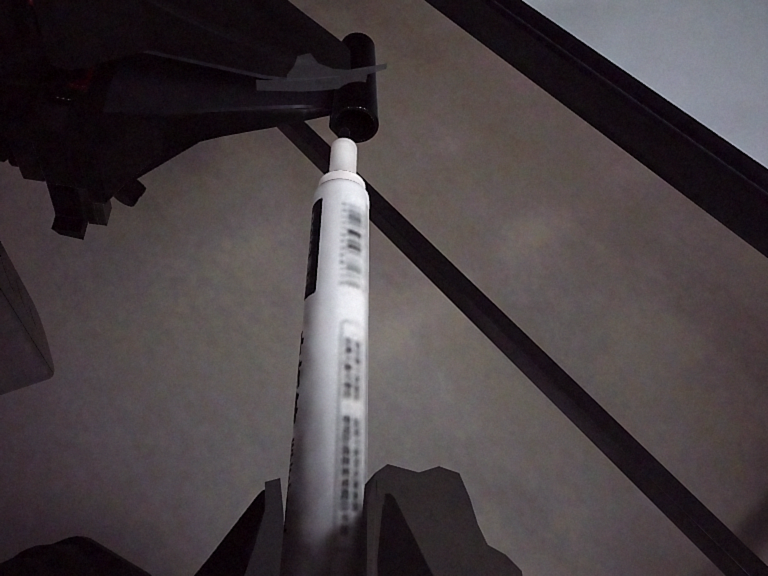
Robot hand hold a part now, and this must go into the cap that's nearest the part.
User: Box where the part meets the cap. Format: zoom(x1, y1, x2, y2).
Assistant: zoom(270, 90, 400, 220)
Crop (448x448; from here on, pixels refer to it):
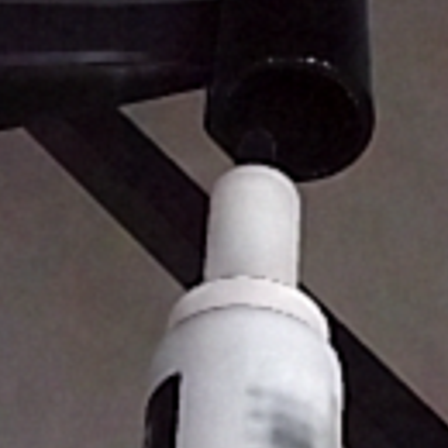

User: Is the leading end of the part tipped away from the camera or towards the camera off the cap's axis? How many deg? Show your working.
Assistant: If it were straight, the part would be seen about 43° from end-on
It's seen about 42° from end-on
Its back end leans 43 - 42 = 1° towards the camera, so its leading end points away from the camera
Final answer: 1° away
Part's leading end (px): (257, 133)
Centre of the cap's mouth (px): (291, 123)
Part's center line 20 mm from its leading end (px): (249, 306)
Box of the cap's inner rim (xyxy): [223, 69, 359, 173]
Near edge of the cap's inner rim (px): (294, 69)
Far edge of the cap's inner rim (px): (289, 173)
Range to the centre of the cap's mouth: 16.2 cm
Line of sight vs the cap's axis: 43°
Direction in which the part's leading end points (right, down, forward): [-0.01, -0.85, 0.52]
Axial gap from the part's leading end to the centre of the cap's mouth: 1.6 mm
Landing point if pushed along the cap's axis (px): (258, 120)
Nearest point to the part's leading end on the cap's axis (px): (291, 136)
